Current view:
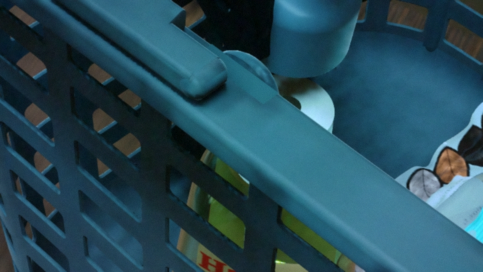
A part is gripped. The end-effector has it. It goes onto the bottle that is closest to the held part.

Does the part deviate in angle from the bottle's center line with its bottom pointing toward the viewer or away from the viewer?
Away
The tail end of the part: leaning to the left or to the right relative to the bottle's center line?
Right
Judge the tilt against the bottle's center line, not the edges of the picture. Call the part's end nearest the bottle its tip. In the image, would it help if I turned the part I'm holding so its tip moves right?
Yes
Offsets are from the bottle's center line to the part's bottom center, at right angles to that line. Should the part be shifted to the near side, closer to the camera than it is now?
Yes
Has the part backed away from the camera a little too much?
Yes
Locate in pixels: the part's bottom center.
(291, 31)
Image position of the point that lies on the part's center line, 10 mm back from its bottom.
(297, 8)
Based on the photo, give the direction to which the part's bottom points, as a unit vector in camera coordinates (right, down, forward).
[-0.15, 0.58, 0.80]
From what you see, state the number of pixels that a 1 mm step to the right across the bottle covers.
3.4
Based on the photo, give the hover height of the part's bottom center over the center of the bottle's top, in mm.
19.1 mm
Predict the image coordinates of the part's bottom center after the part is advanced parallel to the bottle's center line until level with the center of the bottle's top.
(285, 77)
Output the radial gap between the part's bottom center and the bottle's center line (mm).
11.3 mm
